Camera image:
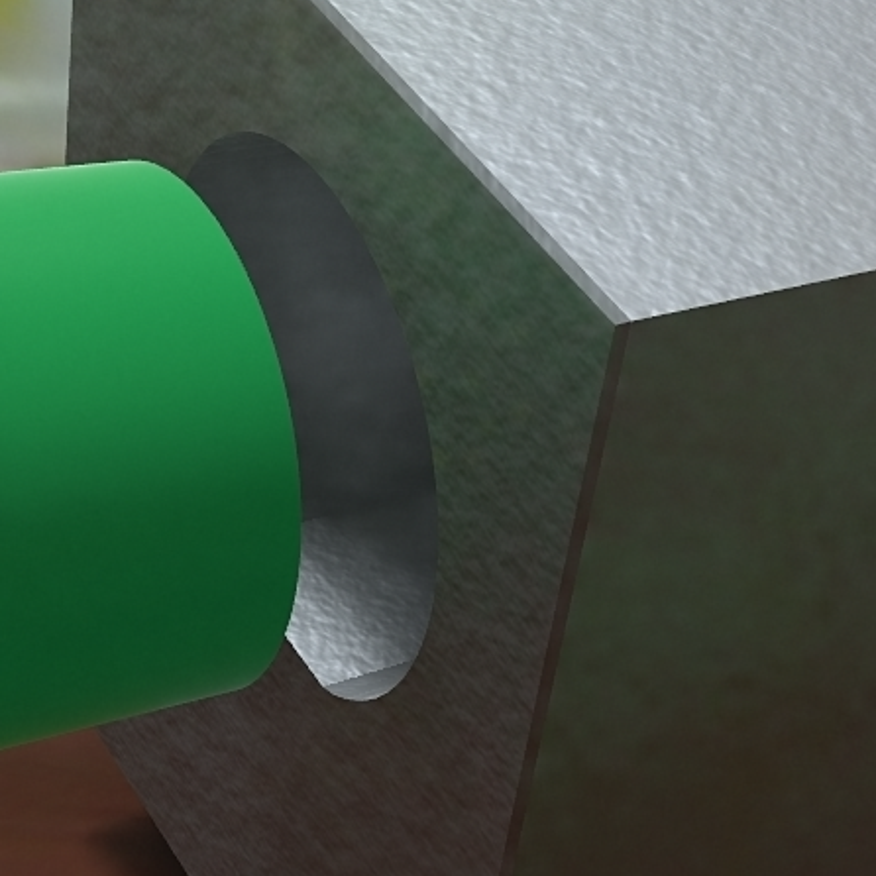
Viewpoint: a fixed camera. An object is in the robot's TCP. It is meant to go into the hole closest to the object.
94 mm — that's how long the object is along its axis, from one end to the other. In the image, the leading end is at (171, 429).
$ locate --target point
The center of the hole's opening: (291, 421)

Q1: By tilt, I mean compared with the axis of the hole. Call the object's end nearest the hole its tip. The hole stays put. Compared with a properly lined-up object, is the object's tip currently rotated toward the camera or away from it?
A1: The tip is rotated 2.0° away from the camera.
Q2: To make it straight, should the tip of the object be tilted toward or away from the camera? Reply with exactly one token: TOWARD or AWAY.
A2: TOWARD
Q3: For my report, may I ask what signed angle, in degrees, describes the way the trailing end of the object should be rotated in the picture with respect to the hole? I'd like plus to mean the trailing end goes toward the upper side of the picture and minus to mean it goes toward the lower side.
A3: -2.2°
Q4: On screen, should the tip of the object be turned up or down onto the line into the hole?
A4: up
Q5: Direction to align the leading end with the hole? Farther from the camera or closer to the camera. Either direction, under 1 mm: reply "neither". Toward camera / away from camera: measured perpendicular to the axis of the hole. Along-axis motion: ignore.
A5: farther
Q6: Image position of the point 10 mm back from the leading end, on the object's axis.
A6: (44, 451)
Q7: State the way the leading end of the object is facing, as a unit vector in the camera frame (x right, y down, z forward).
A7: [0.73, -0.18, 0.66]
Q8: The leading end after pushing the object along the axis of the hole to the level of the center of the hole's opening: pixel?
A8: (294, 403)
